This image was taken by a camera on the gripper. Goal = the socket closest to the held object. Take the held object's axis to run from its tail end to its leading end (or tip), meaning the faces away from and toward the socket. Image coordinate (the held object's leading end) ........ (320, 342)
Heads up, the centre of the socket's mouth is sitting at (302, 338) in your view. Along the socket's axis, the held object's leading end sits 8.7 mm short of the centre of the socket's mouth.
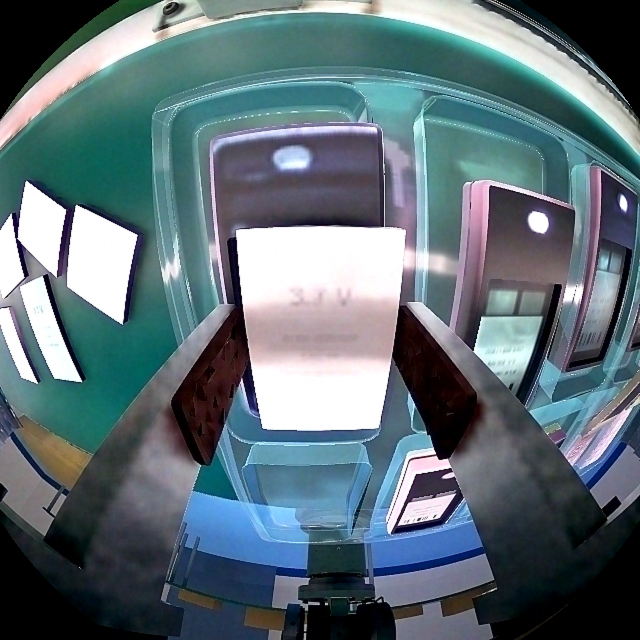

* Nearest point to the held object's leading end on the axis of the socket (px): (300, 351)
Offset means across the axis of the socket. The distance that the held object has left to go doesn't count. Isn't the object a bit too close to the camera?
Yes
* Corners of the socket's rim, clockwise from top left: (225, 237), (371, 229), (363, 413), (256, 412)
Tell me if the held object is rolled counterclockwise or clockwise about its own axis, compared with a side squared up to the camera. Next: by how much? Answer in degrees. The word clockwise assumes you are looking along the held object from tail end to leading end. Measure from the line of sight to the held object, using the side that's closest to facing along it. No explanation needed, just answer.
Clockwise, 1°
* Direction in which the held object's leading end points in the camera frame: [-0.01, -0.41, 0.91]
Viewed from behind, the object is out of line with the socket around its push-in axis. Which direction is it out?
Clockwise
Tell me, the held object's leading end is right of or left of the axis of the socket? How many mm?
Right, 5.7 mm
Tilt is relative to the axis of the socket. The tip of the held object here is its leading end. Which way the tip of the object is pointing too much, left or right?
It points too much to the left.
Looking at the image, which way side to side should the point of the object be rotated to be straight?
Right
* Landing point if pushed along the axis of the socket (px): (321, 329)
